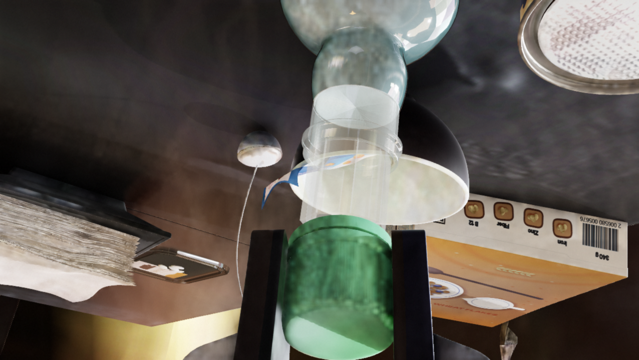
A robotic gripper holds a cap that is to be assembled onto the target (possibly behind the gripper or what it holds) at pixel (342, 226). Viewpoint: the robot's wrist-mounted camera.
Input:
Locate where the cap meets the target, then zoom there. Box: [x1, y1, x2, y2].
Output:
[200, 120, 440, 360]
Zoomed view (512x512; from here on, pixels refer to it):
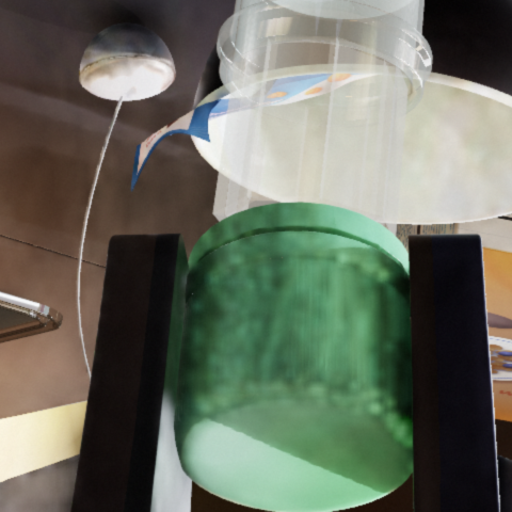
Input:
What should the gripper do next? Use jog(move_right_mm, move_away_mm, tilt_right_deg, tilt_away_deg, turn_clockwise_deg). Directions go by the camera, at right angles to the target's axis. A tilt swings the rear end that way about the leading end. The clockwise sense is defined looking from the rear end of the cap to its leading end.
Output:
jog(-0.1, -0.5, -4, 20, 0)
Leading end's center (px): (299, 273)
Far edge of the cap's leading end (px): (295, 337)
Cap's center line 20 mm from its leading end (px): (296, 434)
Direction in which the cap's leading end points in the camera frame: [0.04, -0.72, 0.69]
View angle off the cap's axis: 53 degrees
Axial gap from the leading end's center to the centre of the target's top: 5 mm
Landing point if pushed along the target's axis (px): (304, 229)
